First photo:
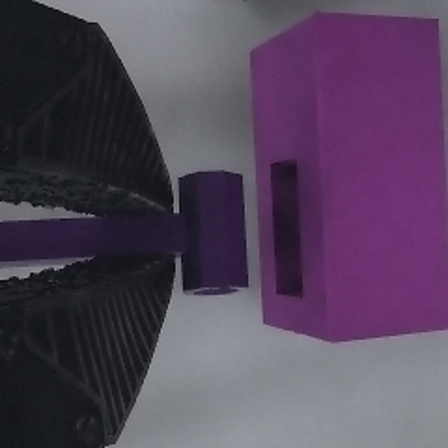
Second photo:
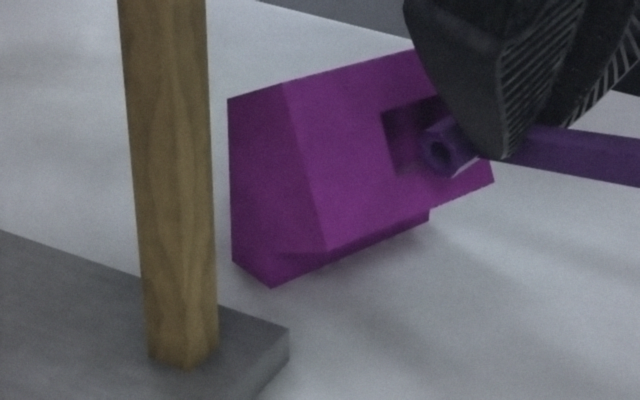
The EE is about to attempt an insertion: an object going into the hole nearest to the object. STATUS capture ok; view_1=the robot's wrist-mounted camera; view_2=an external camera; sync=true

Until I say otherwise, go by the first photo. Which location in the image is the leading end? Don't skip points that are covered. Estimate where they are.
(245, 232)

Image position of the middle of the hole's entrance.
(286, 228)

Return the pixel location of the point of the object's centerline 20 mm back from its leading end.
(144, 237)

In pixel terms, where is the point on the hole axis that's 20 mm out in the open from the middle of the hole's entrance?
(190, 233)

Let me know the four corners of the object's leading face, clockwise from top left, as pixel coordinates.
(242, 172), (248, 286), (247, 292), (242, 181)

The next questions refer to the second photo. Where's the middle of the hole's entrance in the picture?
(425, 132)

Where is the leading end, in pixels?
(449, 132)

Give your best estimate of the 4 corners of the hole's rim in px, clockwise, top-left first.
(379, 112), (453, 89), (468, 150), (395, 177)

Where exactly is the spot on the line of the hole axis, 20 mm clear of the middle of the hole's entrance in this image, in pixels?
(479, 123)

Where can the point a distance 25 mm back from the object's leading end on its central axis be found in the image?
(525, 144)

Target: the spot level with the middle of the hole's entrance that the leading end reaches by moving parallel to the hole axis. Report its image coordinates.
(427, 135)

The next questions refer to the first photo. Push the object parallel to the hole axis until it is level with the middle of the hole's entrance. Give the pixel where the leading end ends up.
(284, 230)

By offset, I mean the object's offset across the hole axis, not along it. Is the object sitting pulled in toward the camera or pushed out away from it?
Pushed out away from the camera, 1.1 mm.

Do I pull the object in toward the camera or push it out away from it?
Pull it in toward the camera, 1.1 mm.

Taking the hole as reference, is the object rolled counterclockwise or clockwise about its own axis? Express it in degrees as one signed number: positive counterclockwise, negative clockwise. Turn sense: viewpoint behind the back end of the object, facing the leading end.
11

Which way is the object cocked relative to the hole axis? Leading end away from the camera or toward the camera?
Toward

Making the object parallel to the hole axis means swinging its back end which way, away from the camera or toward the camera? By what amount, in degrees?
Toward, 14°

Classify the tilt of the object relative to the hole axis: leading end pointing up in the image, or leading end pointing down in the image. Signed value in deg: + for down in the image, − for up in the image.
0

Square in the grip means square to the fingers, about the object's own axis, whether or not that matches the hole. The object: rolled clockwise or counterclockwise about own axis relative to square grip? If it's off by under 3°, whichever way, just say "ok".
Counterclockwise

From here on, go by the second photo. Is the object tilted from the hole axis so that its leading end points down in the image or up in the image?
Up

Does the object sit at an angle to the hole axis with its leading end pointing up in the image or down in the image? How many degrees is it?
Up, 14°
